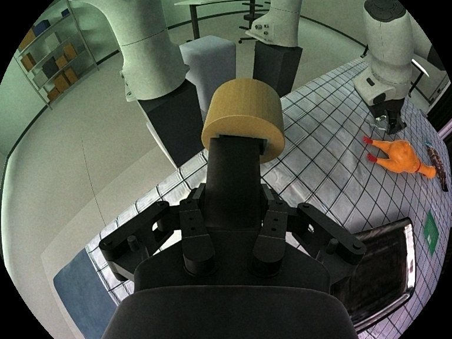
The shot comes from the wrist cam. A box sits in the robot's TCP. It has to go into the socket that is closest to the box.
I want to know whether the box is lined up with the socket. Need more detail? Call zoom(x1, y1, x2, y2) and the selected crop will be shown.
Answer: zoom(180, 70, 340, 230)
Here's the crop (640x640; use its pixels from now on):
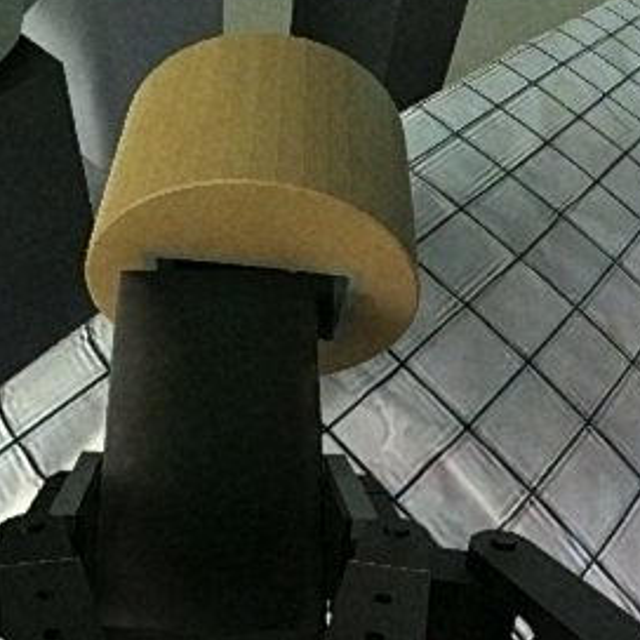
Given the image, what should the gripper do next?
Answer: Swing the box's rear end 6° to the left, pivoting on its leading end. Move the box 8.7 mm to the right and 2.3 mm away from the viewer. Then push it straight in.
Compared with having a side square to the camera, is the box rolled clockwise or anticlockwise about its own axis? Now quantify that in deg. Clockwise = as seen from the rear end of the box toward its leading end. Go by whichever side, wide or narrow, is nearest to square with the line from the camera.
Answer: 1° anticlockwise
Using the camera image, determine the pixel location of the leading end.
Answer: (217, 301)
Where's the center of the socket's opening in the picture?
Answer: (250, 301)
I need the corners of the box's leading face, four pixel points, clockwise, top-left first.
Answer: (119, 267), (315, 268), (302, 332), (132, 330)
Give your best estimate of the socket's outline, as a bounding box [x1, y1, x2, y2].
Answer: [155, 256, 352, 341]
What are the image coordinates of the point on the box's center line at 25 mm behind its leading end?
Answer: (216, 386)
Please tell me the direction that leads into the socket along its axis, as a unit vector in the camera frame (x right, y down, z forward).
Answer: [0.14, -0.89, 0.44]
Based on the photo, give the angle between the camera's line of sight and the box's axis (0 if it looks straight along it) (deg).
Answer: 56
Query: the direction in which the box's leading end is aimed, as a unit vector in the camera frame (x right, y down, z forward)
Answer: [0.04, -0.90, 0.44]
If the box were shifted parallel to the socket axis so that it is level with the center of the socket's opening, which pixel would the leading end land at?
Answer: (218, 292)
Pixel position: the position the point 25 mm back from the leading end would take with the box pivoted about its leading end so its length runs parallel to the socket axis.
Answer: (206, 385)
